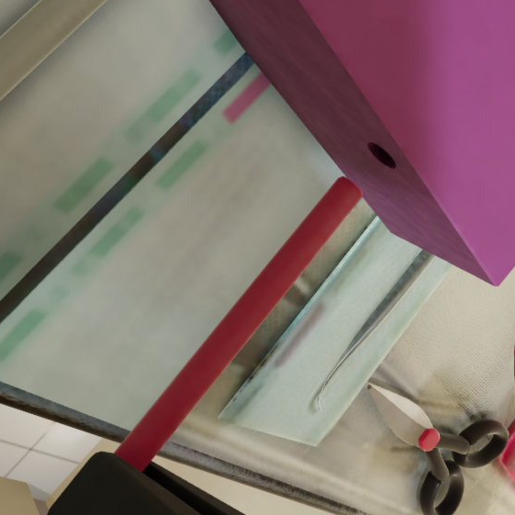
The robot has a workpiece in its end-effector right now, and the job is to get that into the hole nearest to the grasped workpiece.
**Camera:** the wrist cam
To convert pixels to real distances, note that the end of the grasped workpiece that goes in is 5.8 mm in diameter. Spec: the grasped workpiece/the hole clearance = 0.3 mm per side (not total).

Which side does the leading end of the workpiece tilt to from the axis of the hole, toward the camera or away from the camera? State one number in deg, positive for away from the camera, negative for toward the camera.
-7
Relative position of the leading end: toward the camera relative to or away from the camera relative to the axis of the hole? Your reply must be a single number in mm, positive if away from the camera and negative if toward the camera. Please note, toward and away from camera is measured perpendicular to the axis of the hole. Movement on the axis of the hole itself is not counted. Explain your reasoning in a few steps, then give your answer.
Leading end at (353, 184), hole at (381, 155)
Gap along the axis ≈ 6.4 mm
Pushed straight in, it lands at (376, 158)
Its miss has a component of 5.4 px away from the camera
Scale that way ≈ 1.72 px/mm
Offset = 5.4 / 1.72 = 3.1 mm
Answer: +3.1
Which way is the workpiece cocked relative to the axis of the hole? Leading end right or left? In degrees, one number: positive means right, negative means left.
-3
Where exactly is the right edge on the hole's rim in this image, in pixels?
(395, 168)
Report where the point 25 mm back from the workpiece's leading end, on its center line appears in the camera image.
(263, 296)
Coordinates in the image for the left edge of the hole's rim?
(367, 142)
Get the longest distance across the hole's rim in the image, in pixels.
37
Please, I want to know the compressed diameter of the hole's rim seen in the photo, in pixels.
11
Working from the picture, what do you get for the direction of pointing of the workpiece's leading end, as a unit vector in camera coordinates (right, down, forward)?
[0.63, -0.78, 0.00]
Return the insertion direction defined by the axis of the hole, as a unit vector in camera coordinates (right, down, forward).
[0.66, -0.74, 0.13]
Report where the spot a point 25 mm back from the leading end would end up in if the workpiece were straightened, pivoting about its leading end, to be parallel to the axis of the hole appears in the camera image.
(256, 292)
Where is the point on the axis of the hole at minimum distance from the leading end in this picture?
(357, 182)
